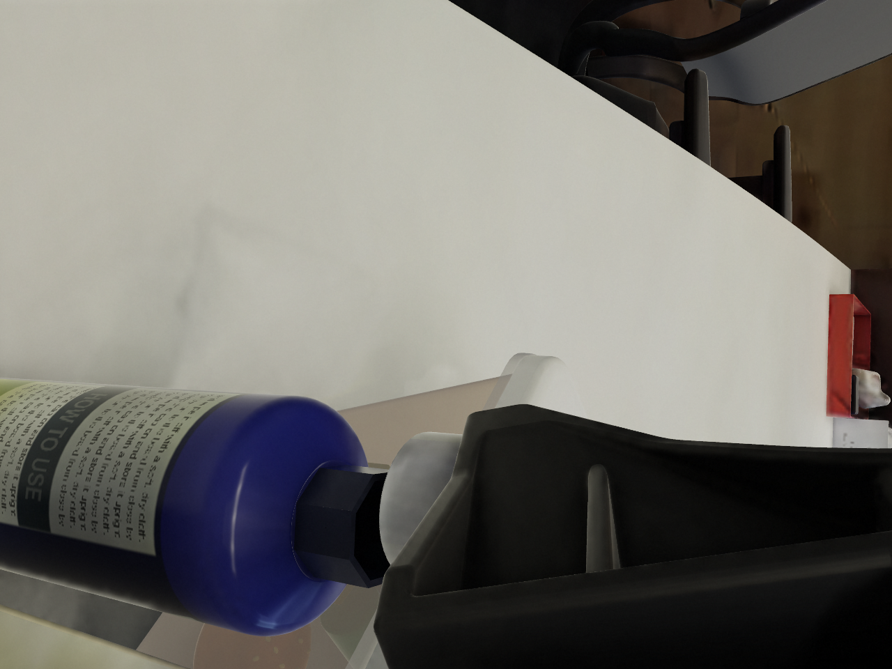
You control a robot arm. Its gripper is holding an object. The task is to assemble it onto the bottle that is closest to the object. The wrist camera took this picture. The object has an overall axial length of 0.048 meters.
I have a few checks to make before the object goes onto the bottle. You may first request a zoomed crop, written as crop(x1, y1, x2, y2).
crop(270, 400, 530, 660)
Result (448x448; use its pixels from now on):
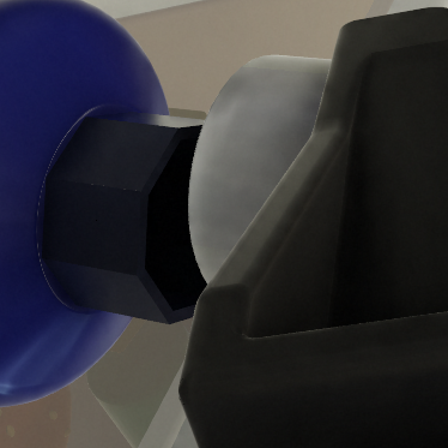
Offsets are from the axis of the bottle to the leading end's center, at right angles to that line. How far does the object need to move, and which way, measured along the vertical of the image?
6 mm toward the bottom
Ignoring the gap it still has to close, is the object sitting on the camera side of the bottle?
No
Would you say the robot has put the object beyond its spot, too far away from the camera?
Yes
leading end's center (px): (258, 178)
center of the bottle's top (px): (197, 221)
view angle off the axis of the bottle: 55°
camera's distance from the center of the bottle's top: 17.7 cm
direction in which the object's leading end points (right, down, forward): [-0.85, -0.02, 0.52]
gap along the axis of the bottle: 5 mm
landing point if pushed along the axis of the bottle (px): (220, 173)
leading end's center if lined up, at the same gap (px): (235, 227)
